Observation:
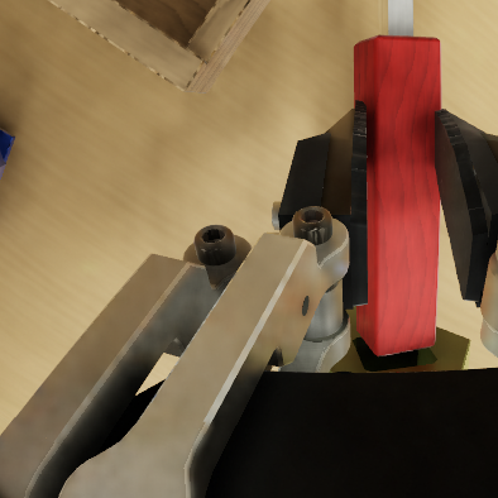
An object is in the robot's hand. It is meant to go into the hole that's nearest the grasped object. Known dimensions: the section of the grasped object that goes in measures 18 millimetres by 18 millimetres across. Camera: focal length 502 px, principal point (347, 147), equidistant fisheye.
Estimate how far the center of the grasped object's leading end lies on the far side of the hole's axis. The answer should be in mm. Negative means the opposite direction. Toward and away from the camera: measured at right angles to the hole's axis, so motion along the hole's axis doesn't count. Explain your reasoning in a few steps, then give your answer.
Leading end at (394, 340), hole at (393, 350)
Gap along the axis ≈ 2.2 mm
Pushed straight in, it lands at (394, 346)
Its miss has a component of 3.4 px farther from the camera
Scale that way ≈ 1.69 px/mm
Offset = 3.4 / 1.69 = 2.0 mm
=> +2.0
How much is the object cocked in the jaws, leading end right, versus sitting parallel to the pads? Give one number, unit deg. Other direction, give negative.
0
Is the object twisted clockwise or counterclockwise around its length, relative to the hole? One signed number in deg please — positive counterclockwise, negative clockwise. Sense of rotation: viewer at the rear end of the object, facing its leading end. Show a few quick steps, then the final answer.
Across its leading end, its midline runs from (364, 345) to (423, 334)
Matched to the hole, that would run from (363, 343) to (425, 336)
So it's rolled about 7° counterclockwise
=> +7
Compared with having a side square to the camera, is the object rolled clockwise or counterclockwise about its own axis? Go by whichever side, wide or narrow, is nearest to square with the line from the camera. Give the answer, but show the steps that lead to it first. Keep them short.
Across its leading end, its midline runs from (364, 345) to (423, 334)
Square to the camera, that would run from (362, 339) to (426, 340)
So it's rolled about 23° counterclockwise
=> Counterclockwise
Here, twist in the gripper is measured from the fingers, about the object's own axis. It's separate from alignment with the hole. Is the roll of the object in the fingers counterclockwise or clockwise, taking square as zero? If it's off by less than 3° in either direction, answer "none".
Counterclockwise
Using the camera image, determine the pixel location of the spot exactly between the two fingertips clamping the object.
(397, 117)
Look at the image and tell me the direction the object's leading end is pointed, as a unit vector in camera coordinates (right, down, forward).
[0.01, 1.00, 0.10]
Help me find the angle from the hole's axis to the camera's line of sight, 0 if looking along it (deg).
61°
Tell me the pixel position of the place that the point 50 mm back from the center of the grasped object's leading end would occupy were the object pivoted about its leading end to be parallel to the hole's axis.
(396, 164)
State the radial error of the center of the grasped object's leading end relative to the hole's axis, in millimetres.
2.0 mm
